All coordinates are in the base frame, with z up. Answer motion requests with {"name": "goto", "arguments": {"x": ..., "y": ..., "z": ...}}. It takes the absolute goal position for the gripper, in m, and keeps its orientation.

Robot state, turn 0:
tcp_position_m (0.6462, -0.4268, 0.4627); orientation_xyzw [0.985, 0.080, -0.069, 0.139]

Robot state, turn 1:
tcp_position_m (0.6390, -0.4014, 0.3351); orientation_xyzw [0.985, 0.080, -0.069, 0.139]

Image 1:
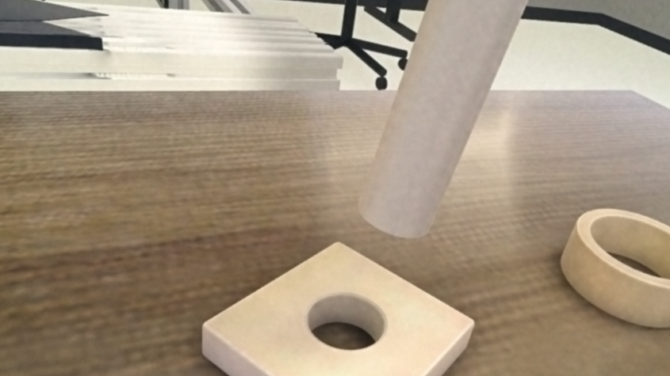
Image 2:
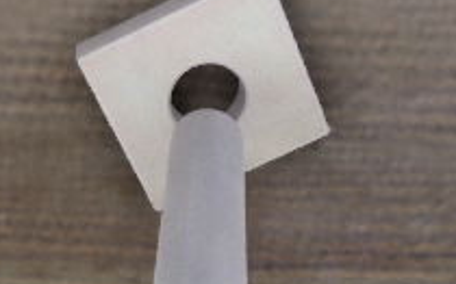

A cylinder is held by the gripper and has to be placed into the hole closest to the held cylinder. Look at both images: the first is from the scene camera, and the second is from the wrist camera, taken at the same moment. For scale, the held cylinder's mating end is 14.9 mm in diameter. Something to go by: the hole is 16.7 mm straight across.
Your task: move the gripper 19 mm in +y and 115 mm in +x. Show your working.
Now at (0.6390, -0.4014, 0.3351)
Move by (0.1150, 0.0190, 0.0000)
x: 0.6390 + 0.1150 = 0.7540
y: -0.4014 + 0.0190 = -0.3824
z: 0.3351 + 0.0000 = 0.3351
=> {"name": "goto", "arguments": {"x": 0.7540, "y": -0.3824, "z": 0.3351}}
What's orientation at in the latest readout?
[0.985, 0.080, -0.069, 0.139]
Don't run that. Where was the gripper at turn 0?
(0.6462, -0.4268, 0.4627)
